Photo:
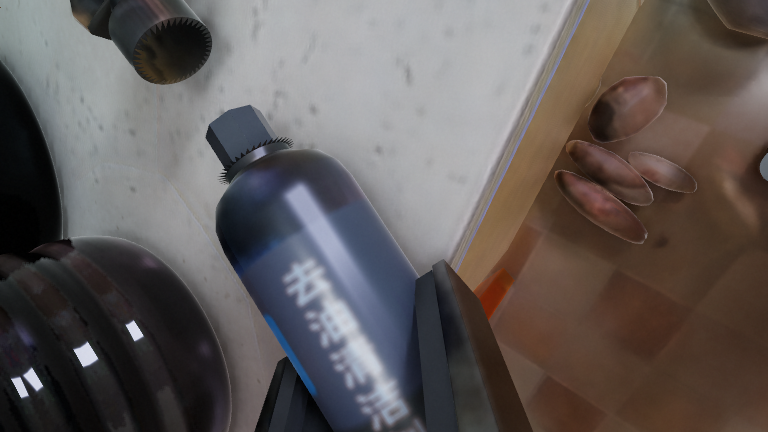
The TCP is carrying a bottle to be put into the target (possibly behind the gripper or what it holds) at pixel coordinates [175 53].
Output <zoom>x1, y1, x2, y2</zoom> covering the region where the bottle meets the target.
<zoom>20, 0, 430, 410</zoom>
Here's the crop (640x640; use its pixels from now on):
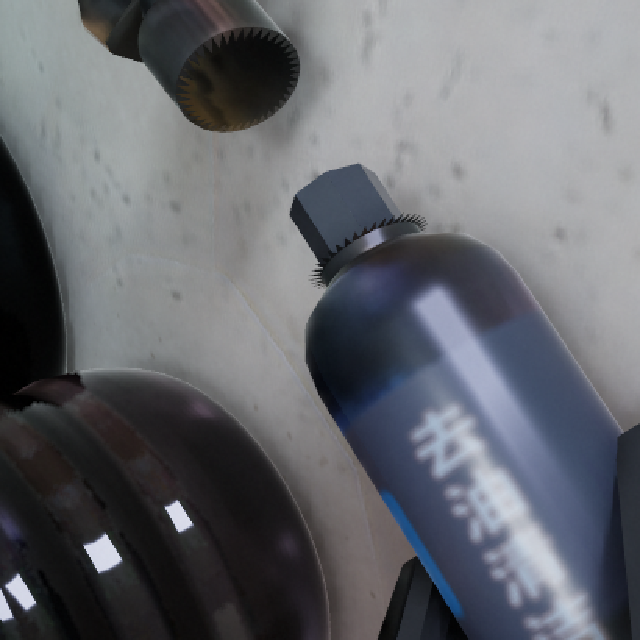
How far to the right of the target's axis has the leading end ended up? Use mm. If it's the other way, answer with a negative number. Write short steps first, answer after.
Leading end at (332, 193), target at (242, 83)
Gap along the axis ≈ 36.2 mm
Pushed straight in, it lands at (242, 82)
Its miss has a component of 1.0 px to the right
Scale that way ≈ 4.36 px/mm
Offset = 1.0 / 4.36 = 0.2 mm
Answer: +0.2
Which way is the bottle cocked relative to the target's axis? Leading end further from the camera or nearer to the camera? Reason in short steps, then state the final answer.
If it were straight, the bottle would be seen about 59° from end-on
It's seen about 65° from end-on
Its back end leans 65 - 59 = 6° further from the camera, so its leading end points nearer to the camera
Answer: nearer
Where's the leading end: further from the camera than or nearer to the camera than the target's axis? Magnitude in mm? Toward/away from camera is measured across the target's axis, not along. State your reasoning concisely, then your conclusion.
Leading end at (332, 193), target at (242, 83)
Gap along the axis ≈ 36.2 mm
Pushed straight in, it lands at (242, 82)
Its miss has a component of 0.4 px nearer to the camera
Scale that way ≈ 3.32 px/mm
Offset = 0.4 / 3.32 = 0.1 mm
Answer: 0.1 mm nearer
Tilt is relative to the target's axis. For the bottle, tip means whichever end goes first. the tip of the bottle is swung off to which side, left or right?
right
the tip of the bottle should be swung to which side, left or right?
left
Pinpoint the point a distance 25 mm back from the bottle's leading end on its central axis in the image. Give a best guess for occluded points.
(391, 285)
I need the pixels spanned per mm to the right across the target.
4.4
